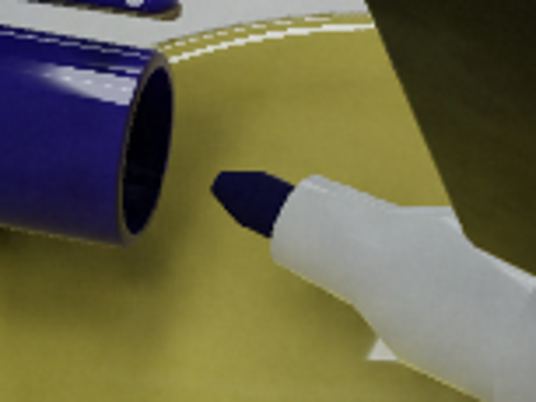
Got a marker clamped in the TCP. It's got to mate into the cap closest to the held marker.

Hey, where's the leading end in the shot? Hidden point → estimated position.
[213, 180]

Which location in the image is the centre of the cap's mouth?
[147, 150]

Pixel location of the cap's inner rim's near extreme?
[126, 146]

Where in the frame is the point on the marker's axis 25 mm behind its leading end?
[503, 315]

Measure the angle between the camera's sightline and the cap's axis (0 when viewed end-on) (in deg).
76 deg

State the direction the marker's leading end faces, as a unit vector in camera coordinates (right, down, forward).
[-0.88, -0.40, 0.26]

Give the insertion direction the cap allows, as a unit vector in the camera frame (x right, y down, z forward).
[-0.99, -0.17, 0.02]

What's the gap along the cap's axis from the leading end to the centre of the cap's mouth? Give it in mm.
7.2 mm

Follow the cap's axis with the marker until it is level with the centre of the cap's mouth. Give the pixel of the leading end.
[117, 164]

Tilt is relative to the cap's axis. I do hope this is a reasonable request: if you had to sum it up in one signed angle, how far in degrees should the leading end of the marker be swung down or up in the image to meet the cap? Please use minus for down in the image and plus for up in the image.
-14°

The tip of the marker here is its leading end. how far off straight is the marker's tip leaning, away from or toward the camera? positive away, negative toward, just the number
+14°

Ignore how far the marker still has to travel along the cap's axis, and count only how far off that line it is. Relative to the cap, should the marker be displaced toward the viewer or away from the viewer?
Away from the viewer

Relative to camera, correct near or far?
Far

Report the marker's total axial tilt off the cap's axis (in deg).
20 deg
